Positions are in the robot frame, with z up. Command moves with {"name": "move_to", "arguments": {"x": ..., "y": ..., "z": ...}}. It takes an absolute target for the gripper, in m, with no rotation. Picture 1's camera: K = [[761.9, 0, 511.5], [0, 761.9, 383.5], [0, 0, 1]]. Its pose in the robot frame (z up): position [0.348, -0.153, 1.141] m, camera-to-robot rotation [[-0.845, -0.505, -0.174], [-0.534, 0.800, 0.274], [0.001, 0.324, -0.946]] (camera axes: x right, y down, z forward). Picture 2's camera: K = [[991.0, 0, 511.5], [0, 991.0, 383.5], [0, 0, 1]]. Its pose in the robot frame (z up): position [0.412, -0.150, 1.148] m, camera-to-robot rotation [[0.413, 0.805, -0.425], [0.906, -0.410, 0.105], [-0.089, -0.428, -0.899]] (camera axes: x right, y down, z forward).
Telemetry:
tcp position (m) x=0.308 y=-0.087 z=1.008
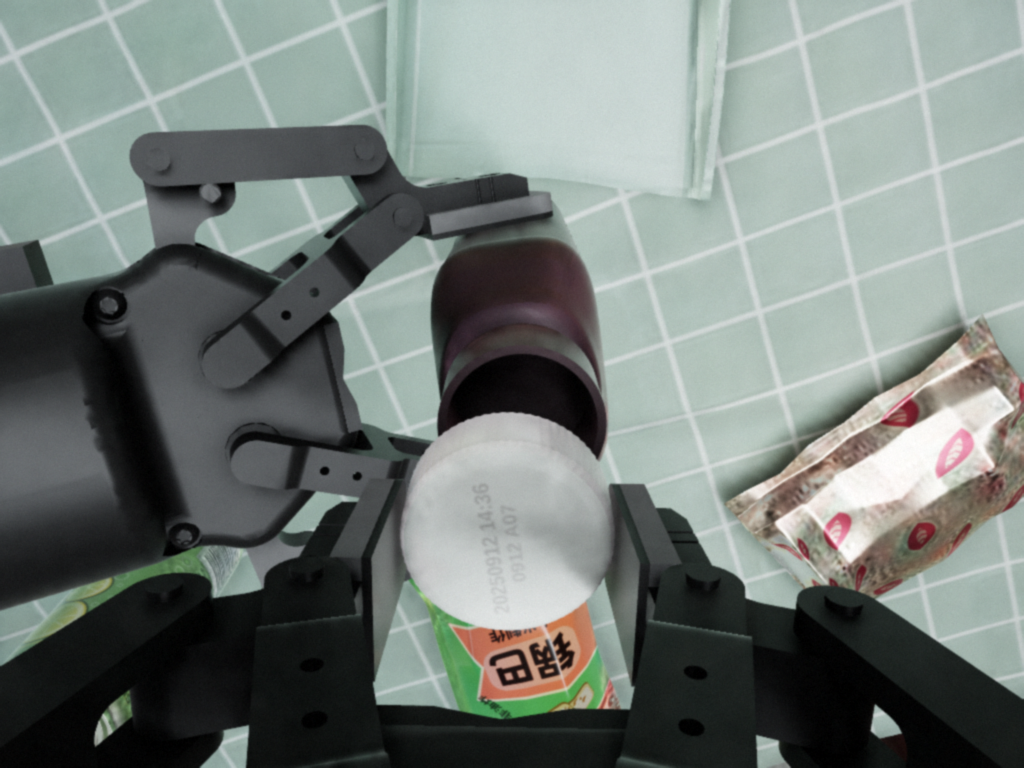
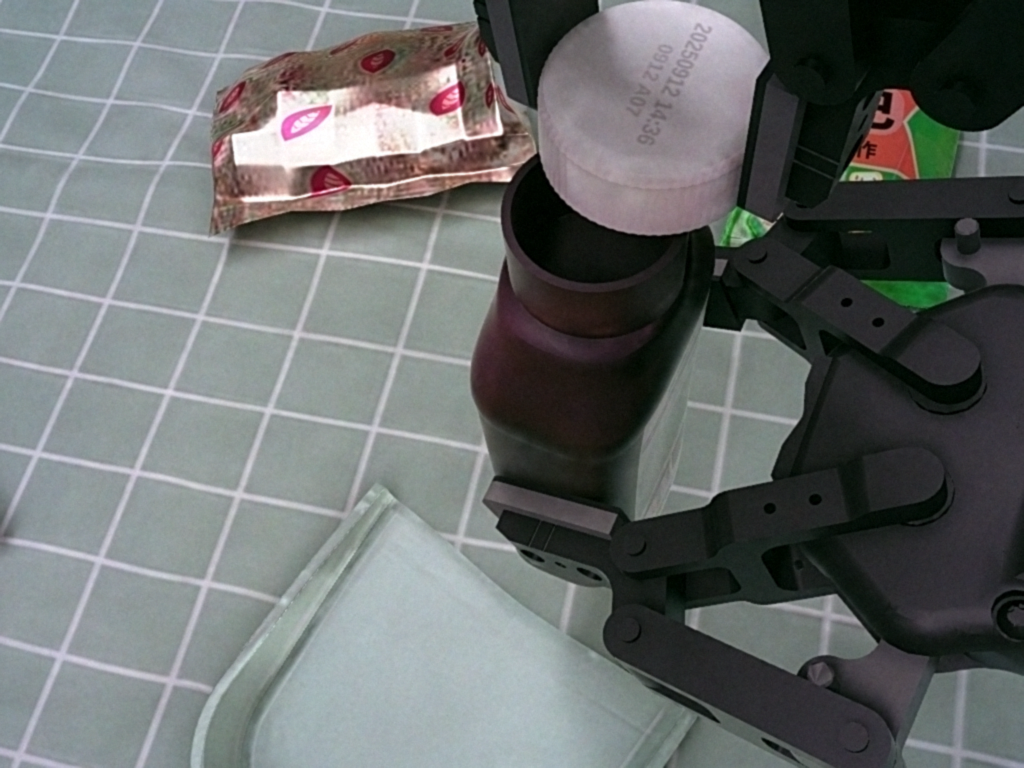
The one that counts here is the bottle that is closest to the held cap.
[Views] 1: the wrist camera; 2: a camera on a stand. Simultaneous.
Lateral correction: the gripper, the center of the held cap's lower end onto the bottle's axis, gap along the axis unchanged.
{"name": "move_to", "arguments": {"x": 0.314, "y": -0.102, "z": 1.008}}
